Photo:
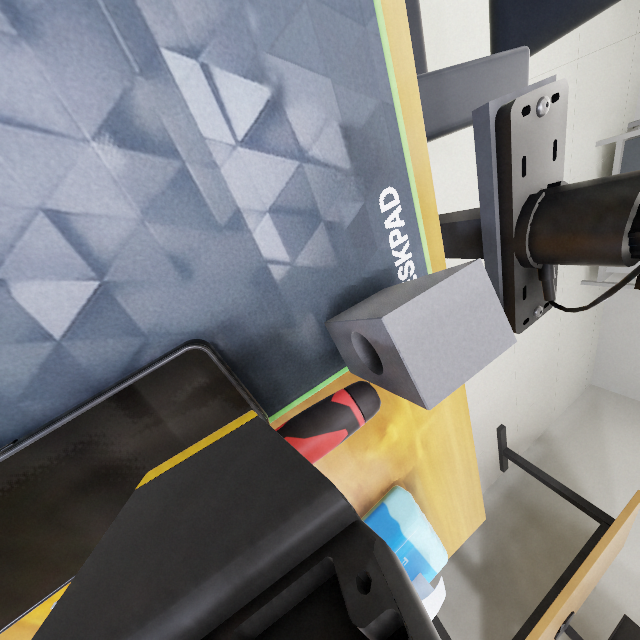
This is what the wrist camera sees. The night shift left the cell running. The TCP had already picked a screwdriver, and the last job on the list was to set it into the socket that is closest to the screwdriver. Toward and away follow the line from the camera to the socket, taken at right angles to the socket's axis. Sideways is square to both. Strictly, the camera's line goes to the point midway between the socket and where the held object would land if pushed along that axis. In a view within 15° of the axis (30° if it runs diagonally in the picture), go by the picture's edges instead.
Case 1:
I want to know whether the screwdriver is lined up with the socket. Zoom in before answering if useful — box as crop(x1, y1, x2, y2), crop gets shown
crop(330, 310, 510, 490)
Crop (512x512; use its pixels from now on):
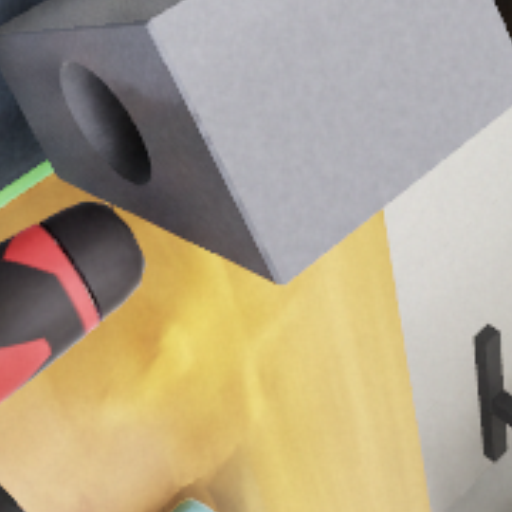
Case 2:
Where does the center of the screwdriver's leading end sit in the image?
(128, 230)
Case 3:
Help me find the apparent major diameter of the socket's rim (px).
146 px
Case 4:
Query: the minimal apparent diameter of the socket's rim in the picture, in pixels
49 px
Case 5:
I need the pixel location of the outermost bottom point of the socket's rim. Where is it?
(146, 184)
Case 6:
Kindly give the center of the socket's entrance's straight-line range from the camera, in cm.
11.2 cm
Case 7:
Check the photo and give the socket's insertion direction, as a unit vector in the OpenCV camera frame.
[0.85, -0.47, 0.25]
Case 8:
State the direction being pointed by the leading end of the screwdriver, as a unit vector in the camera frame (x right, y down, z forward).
[0.86, -0.46, 0.23]
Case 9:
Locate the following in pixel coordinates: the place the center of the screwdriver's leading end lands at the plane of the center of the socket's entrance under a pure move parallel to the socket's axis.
(152, 213)
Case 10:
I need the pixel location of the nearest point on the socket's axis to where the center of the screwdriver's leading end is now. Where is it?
(77, 139)
